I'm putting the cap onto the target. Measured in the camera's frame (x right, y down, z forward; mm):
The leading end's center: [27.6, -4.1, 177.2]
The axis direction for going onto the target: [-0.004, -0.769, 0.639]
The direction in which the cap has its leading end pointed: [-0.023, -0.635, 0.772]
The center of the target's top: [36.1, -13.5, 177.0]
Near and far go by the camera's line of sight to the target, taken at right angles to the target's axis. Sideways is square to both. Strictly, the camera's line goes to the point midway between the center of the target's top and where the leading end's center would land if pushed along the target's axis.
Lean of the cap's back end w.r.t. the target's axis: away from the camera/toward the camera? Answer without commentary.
toward

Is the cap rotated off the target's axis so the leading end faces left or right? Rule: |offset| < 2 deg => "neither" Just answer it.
left

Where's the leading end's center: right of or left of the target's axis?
left

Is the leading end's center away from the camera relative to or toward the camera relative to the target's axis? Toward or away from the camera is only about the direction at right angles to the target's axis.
away
